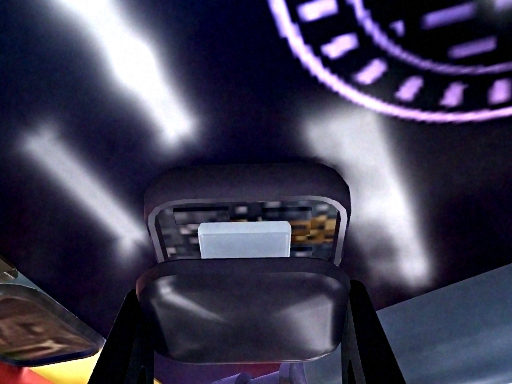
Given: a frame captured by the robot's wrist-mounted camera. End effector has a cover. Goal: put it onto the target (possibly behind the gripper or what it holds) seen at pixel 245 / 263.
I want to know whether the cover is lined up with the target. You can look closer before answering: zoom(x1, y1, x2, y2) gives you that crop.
zoom(120, 94, 410, 384)
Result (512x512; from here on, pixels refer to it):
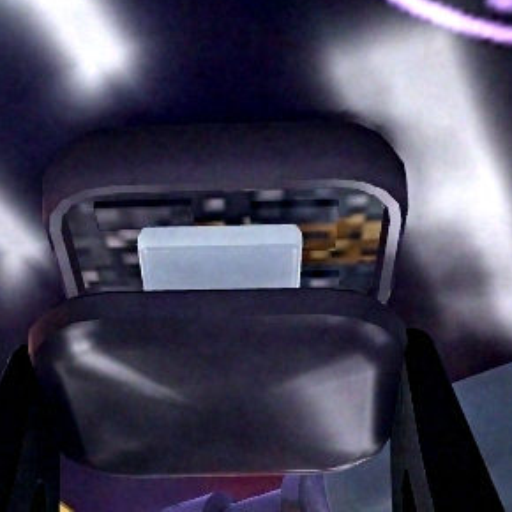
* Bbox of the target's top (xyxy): [134, 243, 304, 346]
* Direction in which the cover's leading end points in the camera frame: [-0.01, -0.71, 0.71]
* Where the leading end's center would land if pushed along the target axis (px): (219, 289)
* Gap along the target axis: 12.7 mm
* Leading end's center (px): (220, 380)

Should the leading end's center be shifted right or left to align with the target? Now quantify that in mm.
0.3 mm right
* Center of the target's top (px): (221, 298)

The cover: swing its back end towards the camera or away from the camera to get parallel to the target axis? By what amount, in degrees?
6° away

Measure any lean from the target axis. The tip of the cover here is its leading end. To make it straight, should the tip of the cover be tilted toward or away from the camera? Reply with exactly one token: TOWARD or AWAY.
TOWARD

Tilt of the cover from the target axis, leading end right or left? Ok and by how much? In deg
1° right

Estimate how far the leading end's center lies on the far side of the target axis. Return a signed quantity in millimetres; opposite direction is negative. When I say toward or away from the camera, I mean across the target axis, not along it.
-2.2

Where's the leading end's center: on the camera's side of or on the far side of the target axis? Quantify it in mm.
2.2 mm to the camera's side
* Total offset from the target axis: 2.3 mm
